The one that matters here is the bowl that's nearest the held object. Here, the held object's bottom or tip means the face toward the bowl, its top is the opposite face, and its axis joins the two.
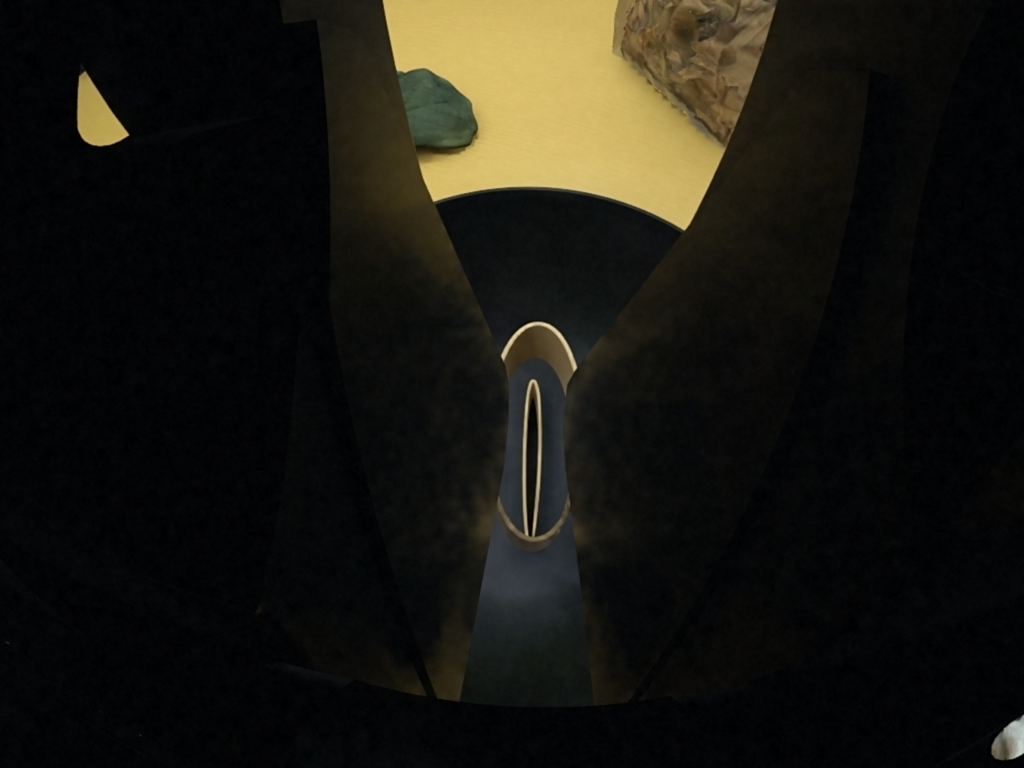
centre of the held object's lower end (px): (533, 446)
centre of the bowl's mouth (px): (537, 423)
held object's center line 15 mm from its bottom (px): (536, 422)
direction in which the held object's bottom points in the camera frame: [0.00, 0.47, 0.88]
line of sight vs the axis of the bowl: 17.5°
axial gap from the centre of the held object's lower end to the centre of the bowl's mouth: 3.1 mm
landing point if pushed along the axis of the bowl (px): (533, 449)
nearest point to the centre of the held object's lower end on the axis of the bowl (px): (537, 419)

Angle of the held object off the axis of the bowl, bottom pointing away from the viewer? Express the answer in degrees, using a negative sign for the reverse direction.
-5.9

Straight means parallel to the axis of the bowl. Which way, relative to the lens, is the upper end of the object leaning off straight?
Away from the lens

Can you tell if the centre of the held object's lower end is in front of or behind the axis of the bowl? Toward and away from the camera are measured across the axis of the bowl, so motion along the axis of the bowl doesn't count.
in front

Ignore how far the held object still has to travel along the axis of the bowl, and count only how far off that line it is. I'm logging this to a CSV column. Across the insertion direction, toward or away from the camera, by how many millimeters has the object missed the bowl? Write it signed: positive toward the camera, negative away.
7.0
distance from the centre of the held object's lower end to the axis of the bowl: 7.0 mm
